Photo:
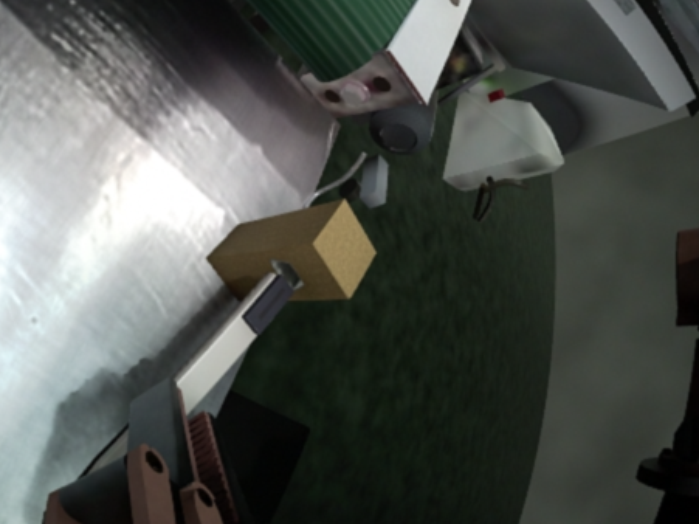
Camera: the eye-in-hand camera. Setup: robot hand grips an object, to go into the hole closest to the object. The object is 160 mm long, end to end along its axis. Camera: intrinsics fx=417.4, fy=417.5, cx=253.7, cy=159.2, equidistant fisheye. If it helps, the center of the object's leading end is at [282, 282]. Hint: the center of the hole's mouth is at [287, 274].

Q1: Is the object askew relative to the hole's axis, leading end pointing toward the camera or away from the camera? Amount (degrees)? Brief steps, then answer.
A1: If it were straight, the object would be seen about 59° from end-on
It's seen about 62° from end-on
Its tail end leans 62 - 59 = 3° away from the camera, so its leading end points toward the camera
Final answer: toward, 3°

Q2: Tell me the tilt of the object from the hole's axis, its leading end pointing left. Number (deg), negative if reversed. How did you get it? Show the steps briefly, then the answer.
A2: Leading end at [282, 282]
50 mm back along its center line: [214, 361]
If it were straight, that would be at [218, 362]
The difference has a component of 3.8 px left
At about 2.4 px/mm, that's 3.8 / 2.4 = 1.6 mm
Its tail end leans asin(1.6 / 50) = 2° that way, so its leading end points right
Final answer: -2
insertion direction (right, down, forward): [0.56, -0.51, 0.66]
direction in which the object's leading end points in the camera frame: [0.60, -0.53, 0.61]
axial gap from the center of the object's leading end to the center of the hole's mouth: 5.2 mm
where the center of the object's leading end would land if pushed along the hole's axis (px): [287, 275]
